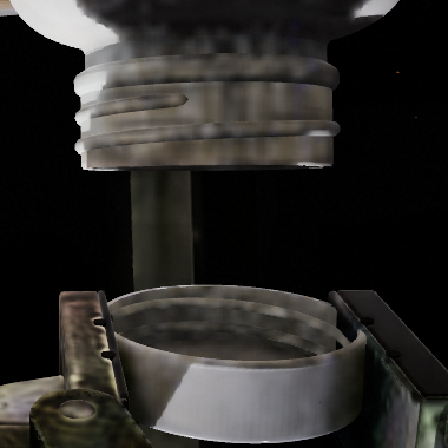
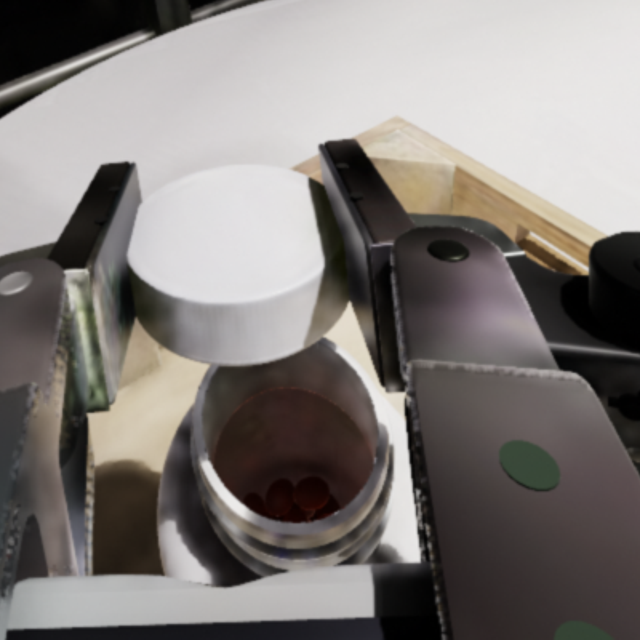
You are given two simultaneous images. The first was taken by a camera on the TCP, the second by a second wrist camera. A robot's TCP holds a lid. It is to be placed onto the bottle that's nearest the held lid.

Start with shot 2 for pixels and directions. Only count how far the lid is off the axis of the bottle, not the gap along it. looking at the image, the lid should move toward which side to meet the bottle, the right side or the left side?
the right side
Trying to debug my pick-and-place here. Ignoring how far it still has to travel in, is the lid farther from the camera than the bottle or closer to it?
Farther
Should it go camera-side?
Yes.
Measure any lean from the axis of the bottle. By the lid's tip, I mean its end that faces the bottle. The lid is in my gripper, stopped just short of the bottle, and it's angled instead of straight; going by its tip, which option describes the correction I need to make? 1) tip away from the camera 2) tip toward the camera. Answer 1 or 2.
1
